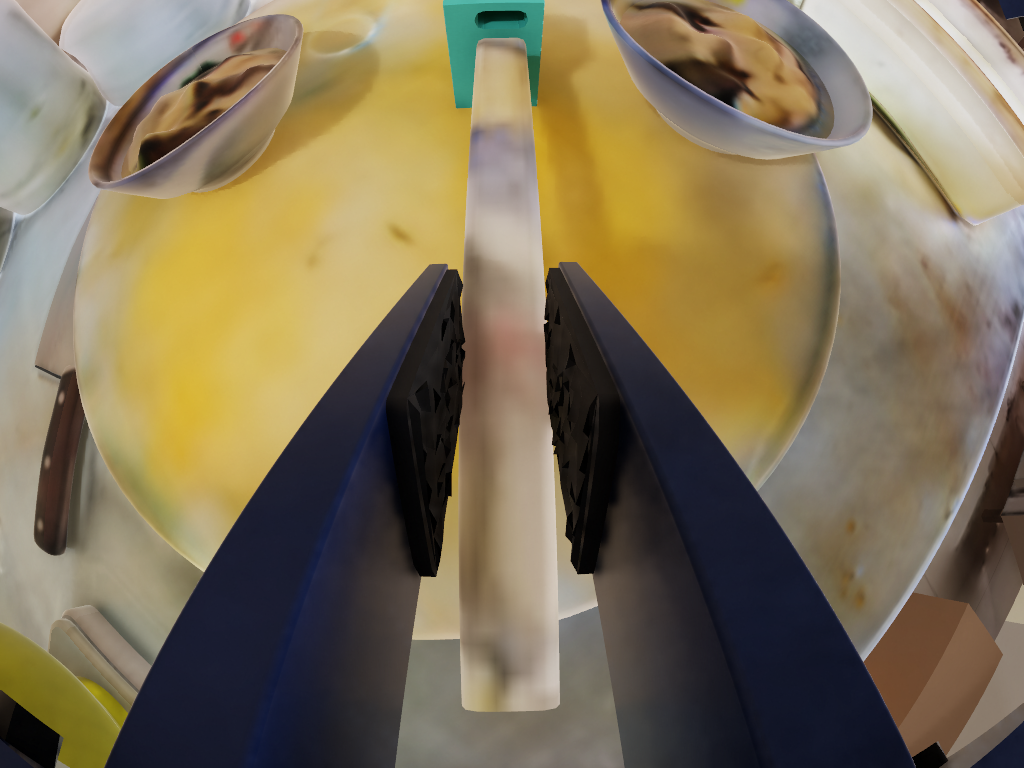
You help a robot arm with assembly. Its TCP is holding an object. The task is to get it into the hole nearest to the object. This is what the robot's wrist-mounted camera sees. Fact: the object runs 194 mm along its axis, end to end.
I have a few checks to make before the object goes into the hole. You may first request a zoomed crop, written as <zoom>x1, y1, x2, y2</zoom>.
<zoom>400, 0, 590, 190</zoom>
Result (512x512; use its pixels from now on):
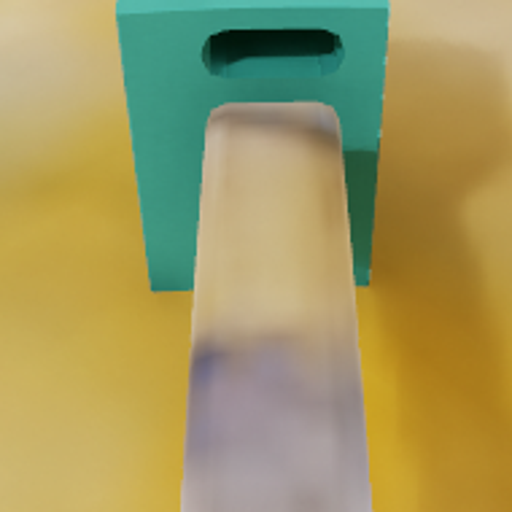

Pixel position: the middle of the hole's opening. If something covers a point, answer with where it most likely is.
[272, 53]

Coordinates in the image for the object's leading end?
[273, 122]

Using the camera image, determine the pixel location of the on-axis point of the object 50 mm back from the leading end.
[274, 327]

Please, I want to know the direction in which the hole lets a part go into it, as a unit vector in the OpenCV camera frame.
[-0.03, -0.98, 0.20]

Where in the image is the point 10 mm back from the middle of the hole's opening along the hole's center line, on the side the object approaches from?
[274, 89]

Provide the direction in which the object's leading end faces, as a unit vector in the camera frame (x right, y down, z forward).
[-0.02, -0.94, 0.34]

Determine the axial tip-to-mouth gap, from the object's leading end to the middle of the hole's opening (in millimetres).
15 mm

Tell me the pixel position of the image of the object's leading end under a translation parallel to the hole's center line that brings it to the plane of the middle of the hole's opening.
[271, 68]

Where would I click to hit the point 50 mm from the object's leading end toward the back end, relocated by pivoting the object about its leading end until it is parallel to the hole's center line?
[280, 373]

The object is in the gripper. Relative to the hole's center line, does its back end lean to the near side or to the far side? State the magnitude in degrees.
near side, 8 degrees

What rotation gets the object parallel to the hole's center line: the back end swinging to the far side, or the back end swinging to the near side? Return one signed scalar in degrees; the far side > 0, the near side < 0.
8

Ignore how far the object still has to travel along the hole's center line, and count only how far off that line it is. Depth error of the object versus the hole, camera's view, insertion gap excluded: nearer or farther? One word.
farther

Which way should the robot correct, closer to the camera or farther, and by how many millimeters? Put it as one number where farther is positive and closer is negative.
-3 mm

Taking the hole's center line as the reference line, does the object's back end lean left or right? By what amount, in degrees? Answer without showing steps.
left, 1 degree
